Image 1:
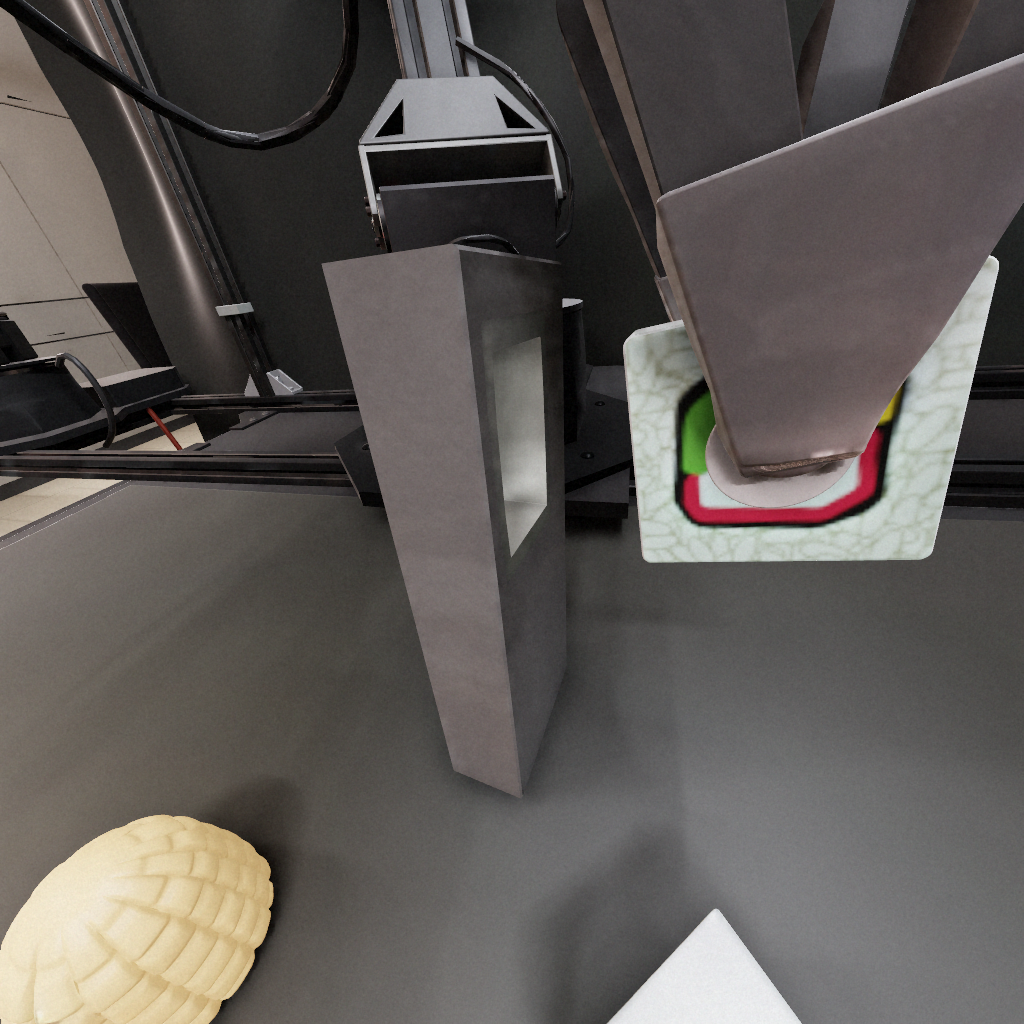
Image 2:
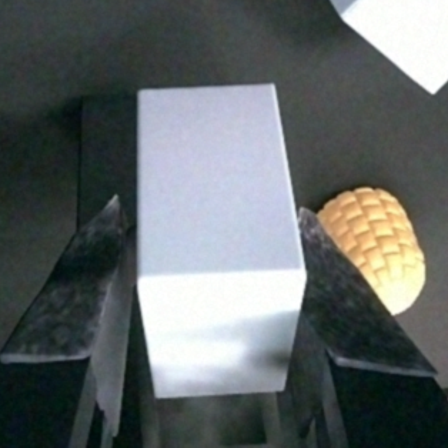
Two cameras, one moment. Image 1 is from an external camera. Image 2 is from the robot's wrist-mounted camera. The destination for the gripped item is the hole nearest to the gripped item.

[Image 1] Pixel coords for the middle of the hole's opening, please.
(525, 447)
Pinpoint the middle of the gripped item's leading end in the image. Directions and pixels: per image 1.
(635, 443)
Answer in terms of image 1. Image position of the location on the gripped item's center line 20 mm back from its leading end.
(773, 427)
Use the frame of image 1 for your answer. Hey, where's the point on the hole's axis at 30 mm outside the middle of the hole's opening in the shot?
(699, 458)
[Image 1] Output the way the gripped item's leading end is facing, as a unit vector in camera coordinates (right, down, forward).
[-0.93, 0.06, 0.37]
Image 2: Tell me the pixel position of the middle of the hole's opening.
(210, 360)
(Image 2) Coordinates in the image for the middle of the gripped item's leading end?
(212, 302)
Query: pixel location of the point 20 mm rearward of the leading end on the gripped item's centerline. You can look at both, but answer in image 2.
(213, 237)
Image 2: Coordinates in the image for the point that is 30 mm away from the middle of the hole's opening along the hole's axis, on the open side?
(222, 256)
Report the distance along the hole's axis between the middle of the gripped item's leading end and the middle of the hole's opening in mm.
20 mm
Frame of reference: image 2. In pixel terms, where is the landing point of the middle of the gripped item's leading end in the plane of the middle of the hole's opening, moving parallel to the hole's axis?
(206, 367)
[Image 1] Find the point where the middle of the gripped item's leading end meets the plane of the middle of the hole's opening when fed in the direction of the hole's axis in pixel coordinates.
(527, 437)
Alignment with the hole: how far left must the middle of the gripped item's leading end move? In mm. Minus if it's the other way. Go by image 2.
-1
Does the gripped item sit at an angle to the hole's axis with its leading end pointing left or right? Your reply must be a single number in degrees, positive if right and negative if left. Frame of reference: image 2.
3
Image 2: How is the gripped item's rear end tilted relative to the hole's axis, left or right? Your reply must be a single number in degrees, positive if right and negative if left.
-3
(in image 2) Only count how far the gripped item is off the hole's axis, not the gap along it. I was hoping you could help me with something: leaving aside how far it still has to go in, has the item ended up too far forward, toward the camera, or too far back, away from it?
forward
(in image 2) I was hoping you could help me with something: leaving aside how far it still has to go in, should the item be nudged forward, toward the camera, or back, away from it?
back
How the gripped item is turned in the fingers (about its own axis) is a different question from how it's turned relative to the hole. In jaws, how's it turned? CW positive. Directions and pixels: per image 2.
-3°
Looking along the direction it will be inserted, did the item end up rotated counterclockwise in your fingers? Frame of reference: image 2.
Yes
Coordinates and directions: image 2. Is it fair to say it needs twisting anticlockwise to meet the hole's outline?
Yes
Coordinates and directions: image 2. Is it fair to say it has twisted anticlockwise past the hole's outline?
No
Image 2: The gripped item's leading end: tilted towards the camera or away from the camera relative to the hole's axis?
away
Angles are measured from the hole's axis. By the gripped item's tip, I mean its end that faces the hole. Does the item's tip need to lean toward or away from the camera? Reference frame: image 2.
It needs to lean toward the camera.
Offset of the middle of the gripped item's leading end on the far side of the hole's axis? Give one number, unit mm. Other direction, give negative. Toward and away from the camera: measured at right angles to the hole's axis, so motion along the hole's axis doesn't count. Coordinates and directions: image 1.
1
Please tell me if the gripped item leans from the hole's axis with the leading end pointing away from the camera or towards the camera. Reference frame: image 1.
towards
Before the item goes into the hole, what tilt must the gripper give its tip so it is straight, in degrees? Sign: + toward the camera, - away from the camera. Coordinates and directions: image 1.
-2°
